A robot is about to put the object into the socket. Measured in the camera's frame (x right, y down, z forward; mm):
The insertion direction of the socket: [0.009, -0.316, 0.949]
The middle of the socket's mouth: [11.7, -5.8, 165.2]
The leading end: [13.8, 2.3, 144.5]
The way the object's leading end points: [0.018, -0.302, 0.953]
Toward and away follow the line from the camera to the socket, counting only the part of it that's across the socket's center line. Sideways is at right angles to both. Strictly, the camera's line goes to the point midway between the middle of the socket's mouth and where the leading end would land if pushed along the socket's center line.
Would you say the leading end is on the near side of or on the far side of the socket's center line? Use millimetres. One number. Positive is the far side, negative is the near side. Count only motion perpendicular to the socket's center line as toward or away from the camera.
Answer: 1.6
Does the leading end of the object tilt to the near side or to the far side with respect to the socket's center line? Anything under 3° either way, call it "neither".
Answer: neither
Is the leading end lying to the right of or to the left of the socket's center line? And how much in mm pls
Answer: Right, 2.0 mm
